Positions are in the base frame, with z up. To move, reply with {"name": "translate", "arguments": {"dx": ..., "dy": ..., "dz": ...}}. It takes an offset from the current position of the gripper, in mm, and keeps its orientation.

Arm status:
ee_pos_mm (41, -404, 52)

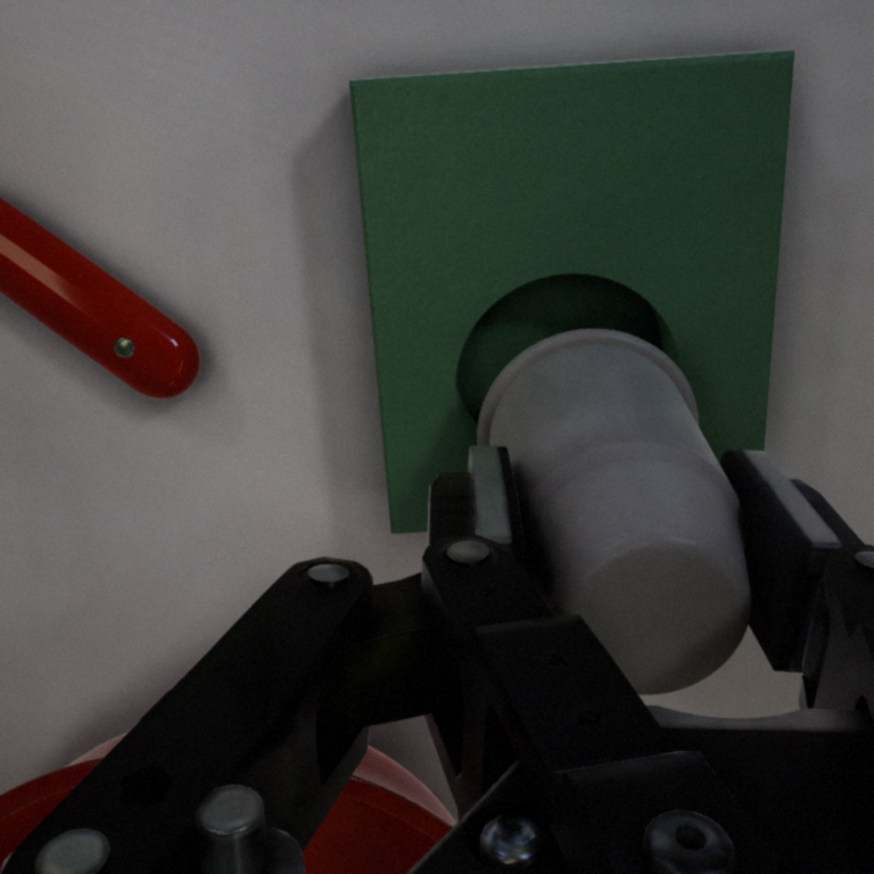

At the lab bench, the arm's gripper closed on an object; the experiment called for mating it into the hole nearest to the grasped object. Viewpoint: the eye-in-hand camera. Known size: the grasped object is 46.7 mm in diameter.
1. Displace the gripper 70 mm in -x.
{"name": "translate", "arguments": {"dx": -70, "dy": 0, "dz": 0}}
